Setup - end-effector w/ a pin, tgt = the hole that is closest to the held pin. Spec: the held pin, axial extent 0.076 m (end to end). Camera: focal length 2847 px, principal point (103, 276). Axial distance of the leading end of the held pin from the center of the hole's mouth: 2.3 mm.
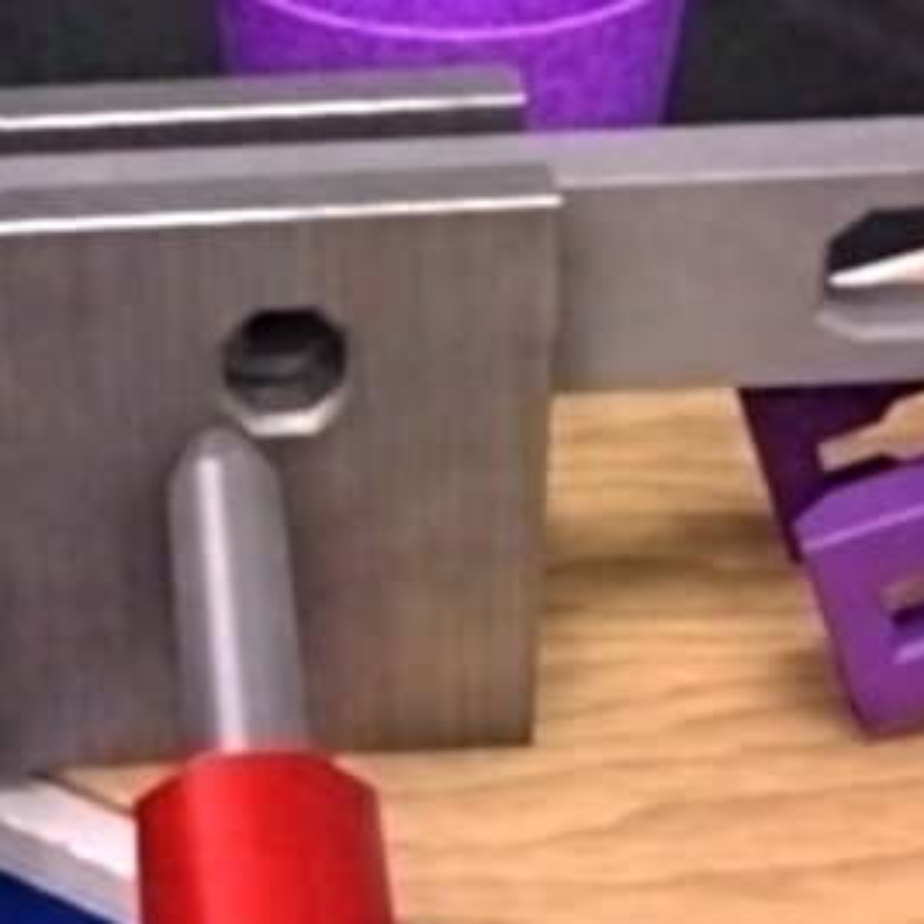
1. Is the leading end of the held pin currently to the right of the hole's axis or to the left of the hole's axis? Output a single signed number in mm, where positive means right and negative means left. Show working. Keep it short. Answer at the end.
Leading end at (219, 444), hole at (286, 369)
Gap along the axis ≈ 2.3 mm
Pushed straight in, it lands at (217, 427)
Its miss has a component of 76.8 px left
Scale that way ≈ 13.42 px/mm
Offset = 76.8 / 13.42 = 5.7 mm
So: -5.7
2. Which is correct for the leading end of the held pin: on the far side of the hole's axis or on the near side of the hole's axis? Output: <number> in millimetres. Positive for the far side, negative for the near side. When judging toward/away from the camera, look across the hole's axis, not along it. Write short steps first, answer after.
Leading end at (219, 444), hole at (286, 369)
Gap along the axis ≈ 2.3 mm
Pushed straight in, it lands at (217, 427)
Its miss has a component of 48.7 px to the far side
Scale that way ≈ 11.16 px/mm
Offset = 48.7 / 11.16 = 4.4 mm
So: 4.4
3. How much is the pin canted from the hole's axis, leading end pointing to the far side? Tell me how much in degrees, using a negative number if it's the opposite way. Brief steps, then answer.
Leading end at (219, 444)
30 mm back along its center line: (250, 778)
If it were straight, that would be at (248, 704)
The difference has a component of 82.1 px to the far side
At about 11.67 px/mm, that's 82.1 / 11.67 = 7.0 mm
Its tail end leans asin(7.0 / 30) = 13° that way, so its leading end points to the near side
So: -13
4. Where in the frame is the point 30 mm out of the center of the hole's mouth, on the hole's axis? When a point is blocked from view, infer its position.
(325, 619)
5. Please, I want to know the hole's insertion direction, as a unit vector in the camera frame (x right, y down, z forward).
[-0.03, -0.51, 0.86]
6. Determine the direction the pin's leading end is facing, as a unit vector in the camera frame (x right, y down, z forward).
[-0.04, -0.70, 0.71]
